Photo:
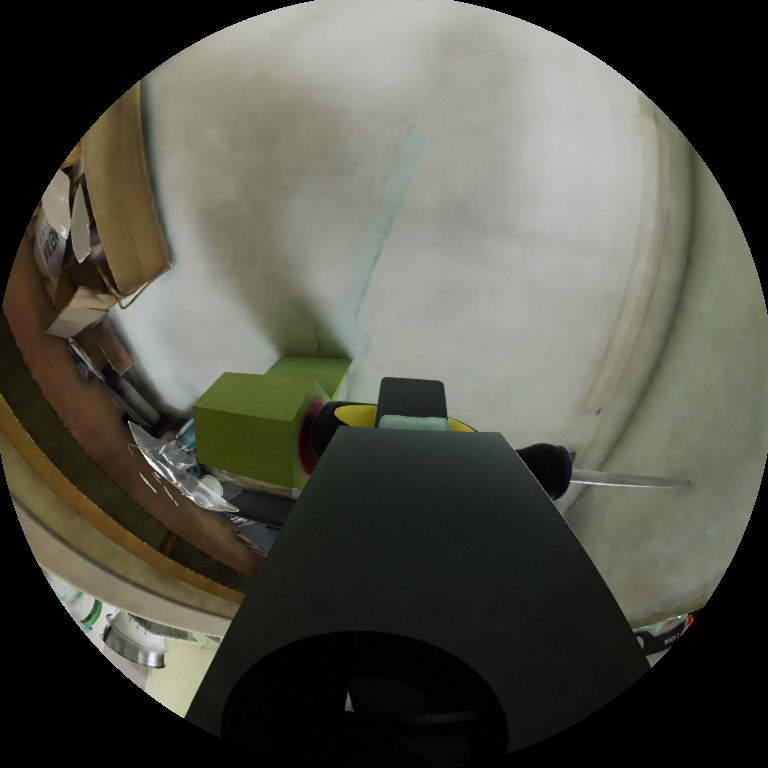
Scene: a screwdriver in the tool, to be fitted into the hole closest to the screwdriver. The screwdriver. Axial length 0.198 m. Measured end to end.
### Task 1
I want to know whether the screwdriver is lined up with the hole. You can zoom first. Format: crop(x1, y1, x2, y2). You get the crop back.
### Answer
crop(230, 320, 430, 520)
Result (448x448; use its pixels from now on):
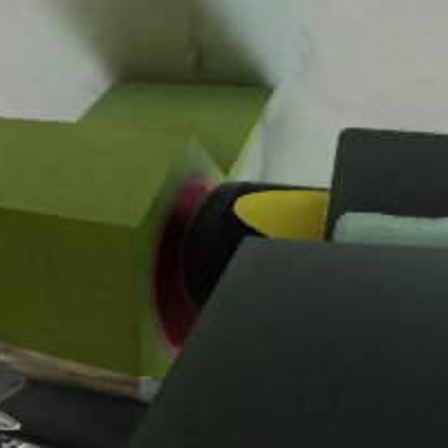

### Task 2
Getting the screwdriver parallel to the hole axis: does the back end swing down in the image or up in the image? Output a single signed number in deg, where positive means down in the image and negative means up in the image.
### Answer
-7

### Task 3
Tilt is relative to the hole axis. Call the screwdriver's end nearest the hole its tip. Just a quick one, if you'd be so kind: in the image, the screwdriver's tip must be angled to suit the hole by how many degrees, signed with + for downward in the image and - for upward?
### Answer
+7°

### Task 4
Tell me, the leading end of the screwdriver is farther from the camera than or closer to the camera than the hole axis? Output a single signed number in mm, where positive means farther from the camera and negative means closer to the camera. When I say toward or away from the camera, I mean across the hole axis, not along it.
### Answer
-3.6

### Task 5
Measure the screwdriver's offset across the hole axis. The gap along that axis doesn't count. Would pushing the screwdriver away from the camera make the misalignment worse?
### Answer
No
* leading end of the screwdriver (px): (195, 243)
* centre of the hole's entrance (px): (191, 266)
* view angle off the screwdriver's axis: 69°
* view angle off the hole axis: 69°
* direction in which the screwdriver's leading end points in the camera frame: [-0.97, -0.19, 0.15]
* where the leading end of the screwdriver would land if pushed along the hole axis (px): (186, 242)
